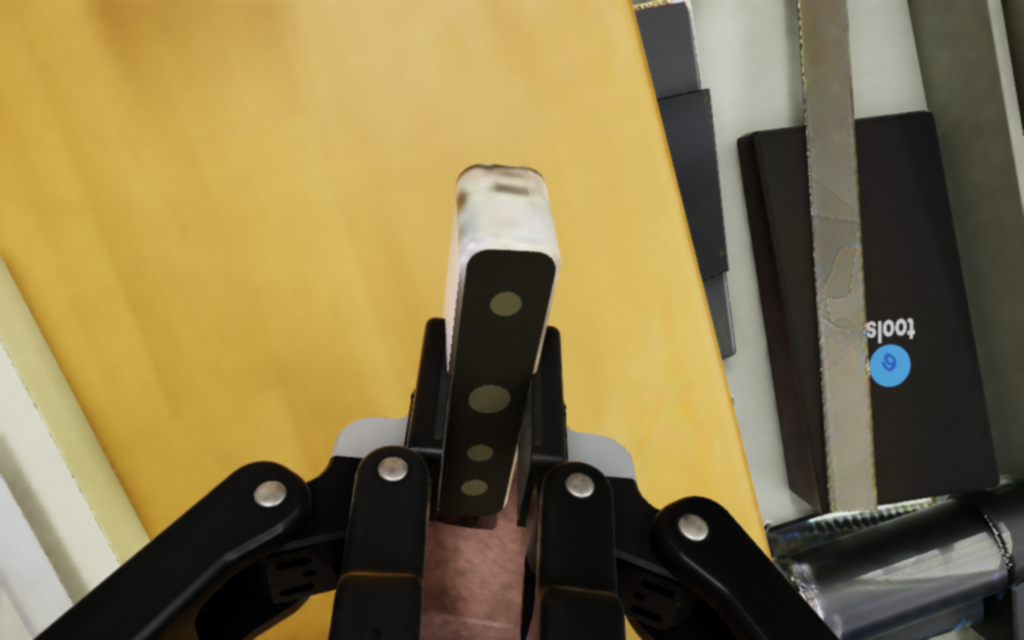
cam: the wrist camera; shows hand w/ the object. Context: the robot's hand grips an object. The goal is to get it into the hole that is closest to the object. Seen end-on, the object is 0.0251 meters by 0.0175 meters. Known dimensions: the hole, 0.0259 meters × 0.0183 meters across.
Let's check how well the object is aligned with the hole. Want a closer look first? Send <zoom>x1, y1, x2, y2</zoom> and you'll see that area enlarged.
<zoom>240, 140, 740, 640</zoom>
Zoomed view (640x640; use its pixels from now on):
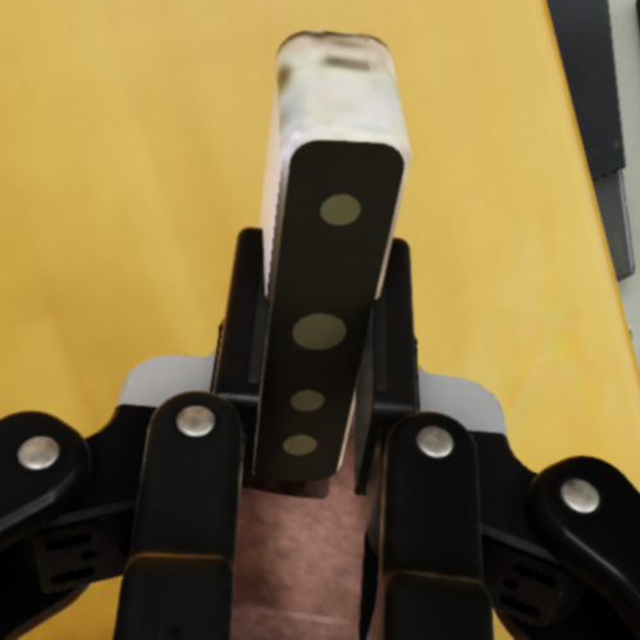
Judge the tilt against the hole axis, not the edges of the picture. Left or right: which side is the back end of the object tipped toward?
Left
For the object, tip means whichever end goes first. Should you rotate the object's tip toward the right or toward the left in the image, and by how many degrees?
Toward the left, 4°
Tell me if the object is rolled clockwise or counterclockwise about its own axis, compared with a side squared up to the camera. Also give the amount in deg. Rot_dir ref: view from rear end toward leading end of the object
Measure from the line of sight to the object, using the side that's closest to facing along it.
10° counterclockwise
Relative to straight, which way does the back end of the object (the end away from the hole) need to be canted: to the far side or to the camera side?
Far side
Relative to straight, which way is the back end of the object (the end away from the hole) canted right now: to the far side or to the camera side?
Camera side
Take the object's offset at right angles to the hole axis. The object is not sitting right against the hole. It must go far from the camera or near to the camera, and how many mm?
Far from the camera, by 2 mm.
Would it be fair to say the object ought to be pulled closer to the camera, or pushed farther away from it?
pushed
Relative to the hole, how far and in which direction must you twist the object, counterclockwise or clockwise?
Twist it 7° clockwise.
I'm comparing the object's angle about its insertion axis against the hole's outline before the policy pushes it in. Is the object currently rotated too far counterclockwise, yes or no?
Yes.
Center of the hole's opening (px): (285, 443)
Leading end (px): (289, 428)
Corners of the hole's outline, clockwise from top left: (246, 389), (331, 404), (328, 502), (233, 486)
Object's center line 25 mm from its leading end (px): (303, 344)
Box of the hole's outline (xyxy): [233, 389, 331, 502]
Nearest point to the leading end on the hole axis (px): (292, 419)
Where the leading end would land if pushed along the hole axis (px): (282, 452)
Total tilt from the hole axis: 10°
